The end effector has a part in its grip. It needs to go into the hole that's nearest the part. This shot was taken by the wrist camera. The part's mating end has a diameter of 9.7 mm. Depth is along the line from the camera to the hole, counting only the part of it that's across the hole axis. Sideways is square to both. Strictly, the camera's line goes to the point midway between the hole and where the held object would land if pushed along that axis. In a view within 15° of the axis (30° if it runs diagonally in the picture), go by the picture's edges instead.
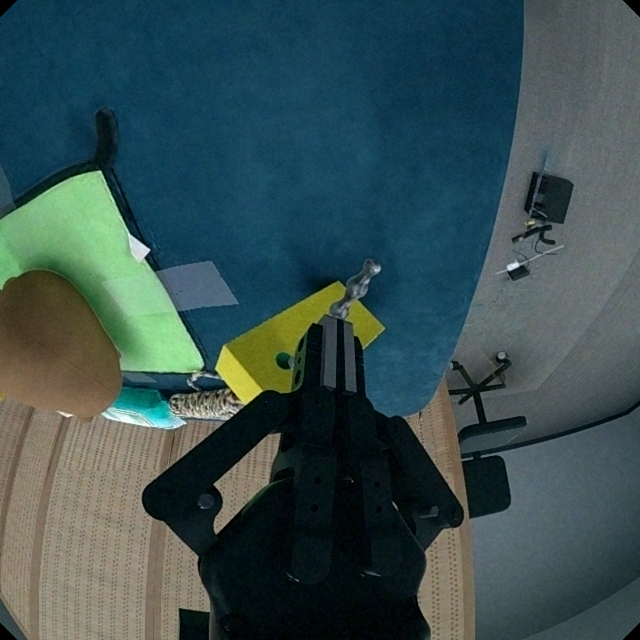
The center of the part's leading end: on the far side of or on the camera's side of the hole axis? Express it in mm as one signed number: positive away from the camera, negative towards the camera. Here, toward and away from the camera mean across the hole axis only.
-1.9

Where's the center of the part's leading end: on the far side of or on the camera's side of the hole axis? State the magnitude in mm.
1.9 mm to the camera's side

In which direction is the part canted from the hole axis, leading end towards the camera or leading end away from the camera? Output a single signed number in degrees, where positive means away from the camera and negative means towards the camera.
-2

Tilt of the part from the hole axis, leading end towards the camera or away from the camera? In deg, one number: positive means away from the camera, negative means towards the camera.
-2

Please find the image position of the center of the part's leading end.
(295, 364)

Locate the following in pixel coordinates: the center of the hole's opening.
(284, 361)

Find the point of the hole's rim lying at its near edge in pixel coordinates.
(280, 366)

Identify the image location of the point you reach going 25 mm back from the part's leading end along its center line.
(313, 341)

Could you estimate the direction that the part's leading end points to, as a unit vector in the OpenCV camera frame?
[-0.44, 0.59, 0.68]

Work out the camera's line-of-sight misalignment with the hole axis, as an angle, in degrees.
36

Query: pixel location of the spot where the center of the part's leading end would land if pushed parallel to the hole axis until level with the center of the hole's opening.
(291, 369)
